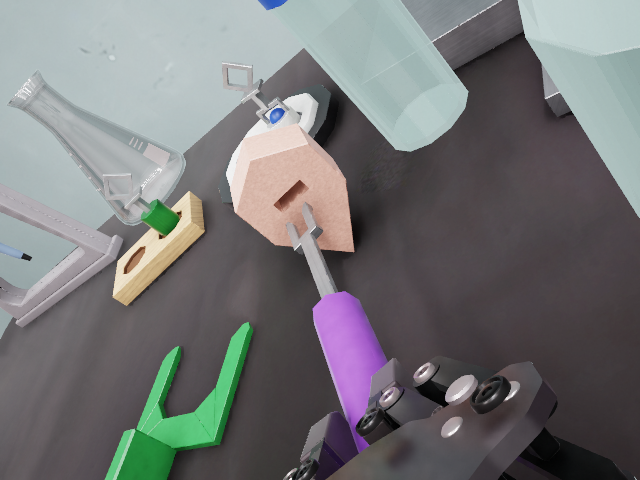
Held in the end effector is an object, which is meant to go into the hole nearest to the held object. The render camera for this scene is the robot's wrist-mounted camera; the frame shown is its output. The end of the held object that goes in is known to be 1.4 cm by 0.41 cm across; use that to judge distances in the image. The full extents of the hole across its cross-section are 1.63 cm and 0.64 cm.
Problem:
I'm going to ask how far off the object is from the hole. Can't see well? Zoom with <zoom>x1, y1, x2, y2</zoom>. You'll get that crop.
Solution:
<zoom>220, 170, 350, 300</zoom>
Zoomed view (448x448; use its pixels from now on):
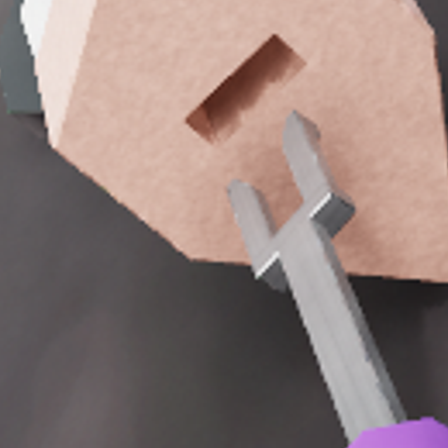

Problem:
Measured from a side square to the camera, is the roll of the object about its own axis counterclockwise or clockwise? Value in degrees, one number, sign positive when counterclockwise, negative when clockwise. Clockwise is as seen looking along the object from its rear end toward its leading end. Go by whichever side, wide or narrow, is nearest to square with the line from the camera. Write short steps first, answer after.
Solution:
Across its leading end, its midline runs from (235, 196) to (305, 116)
Square to the camera, that would run from (219, 176) to (321, 135)
So it's rolled about 31° counterclockwise
Final answer: 31

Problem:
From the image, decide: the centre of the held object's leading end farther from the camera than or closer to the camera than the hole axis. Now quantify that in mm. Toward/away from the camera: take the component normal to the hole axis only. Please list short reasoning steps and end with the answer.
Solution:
Leading end at (270, 156), hole at (245, 92)
Gap along the axis ≈ 2.9 mm
Pushed straight in, it lands at (266, 145)
Its miss has a component of 57.7 px farther from the camera
Scale that way ≈ 6.9 px/mm
Offset = 57.7 / 6.9 = 8.4 mm
Final answer: 8.4 mm farther

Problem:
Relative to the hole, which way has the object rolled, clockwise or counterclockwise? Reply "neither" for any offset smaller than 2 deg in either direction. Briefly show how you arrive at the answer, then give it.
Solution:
Across its leading end, its midline runs from (235, 196) to (305, 116)
Matched to the hole, that would run from (231, 192) to (310, 119)
So it's rolled about 7° counterclockwise
Final answer: Counterclockwise

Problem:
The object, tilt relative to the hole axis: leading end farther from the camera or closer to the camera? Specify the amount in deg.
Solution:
0 deg
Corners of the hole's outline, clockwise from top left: (182, 120), (274, 32), (308, 63), (217, 149)
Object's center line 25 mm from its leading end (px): (310, 256)
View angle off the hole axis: 28 deg
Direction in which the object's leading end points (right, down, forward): [-0.22, -0.51, 0.83]
